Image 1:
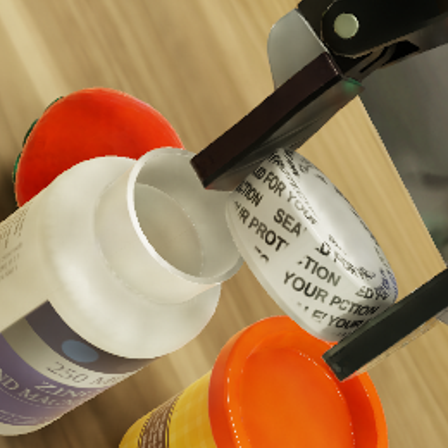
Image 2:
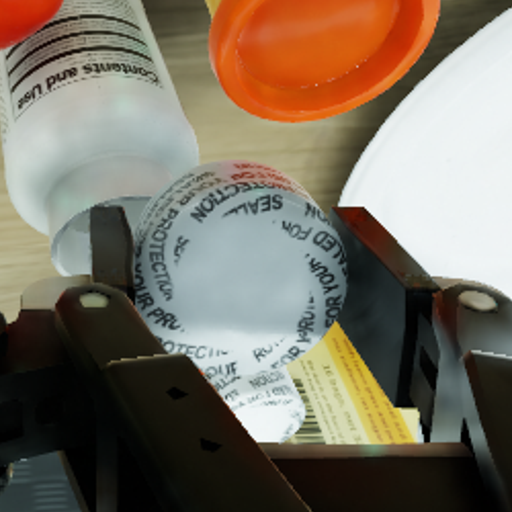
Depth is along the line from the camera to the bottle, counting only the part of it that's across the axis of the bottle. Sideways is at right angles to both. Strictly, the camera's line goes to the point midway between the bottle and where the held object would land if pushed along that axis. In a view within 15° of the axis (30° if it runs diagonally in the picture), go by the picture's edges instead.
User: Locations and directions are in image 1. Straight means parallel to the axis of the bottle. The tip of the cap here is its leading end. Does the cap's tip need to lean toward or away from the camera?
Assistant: It needs to lean away from the camera.
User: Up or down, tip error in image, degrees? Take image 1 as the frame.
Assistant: Down 6°
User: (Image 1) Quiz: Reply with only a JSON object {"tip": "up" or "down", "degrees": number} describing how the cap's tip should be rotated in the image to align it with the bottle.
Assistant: {"tip": "up", "degrees": 6}
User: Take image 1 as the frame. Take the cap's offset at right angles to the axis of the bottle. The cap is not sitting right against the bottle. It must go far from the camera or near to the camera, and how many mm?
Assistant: Near to the camera, by 5 mm.
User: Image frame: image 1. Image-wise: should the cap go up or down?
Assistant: Up
